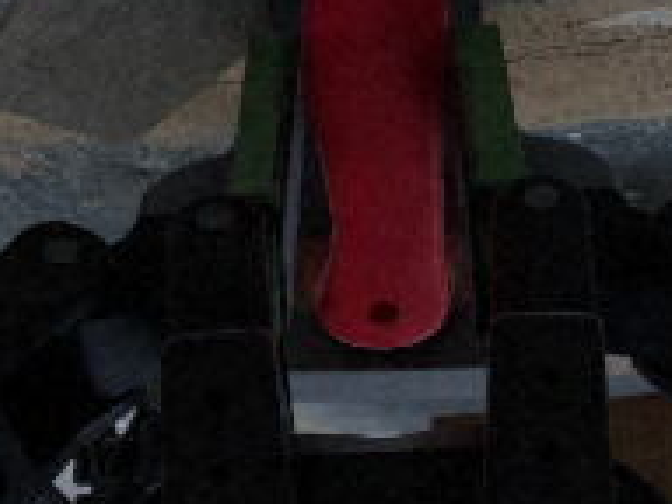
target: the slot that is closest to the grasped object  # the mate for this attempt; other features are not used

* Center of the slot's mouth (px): [381, 272]
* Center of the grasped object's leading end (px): [383, 336]
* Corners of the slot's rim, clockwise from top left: [306, 243], [454, 239], [457, 300], [306, 304]
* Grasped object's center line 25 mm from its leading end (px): [380, 262]
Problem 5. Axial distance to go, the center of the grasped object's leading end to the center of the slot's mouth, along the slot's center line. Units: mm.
Unclear from nearly end-on: roughly 0 to 16 mm. A look from the side would settle it.
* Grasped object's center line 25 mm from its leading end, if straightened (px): [379, 311]
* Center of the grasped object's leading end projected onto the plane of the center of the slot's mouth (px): [384, 337]
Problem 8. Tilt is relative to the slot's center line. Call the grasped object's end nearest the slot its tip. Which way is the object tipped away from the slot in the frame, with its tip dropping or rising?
dropping
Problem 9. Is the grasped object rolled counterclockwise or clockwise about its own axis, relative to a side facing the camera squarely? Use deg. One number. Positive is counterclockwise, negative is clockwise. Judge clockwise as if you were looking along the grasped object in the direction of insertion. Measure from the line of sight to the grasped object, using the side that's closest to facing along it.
0
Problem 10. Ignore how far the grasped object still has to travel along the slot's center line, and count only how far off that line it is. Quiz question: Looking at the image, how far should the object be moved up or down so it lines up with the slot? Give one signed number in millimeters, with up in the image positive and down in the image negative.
+14.5 mm
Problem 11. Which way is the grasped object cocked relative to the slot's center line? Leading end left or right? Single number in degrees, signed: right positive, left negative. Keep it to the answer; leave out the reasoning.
0
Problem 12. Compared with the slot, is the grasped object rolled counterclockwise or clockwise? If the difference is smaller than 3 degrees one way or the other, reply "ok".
ok
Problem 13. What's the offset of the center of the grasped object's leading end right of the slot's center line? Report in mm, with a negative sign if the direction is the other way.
+0.7
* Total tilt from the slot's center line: 24 degrees
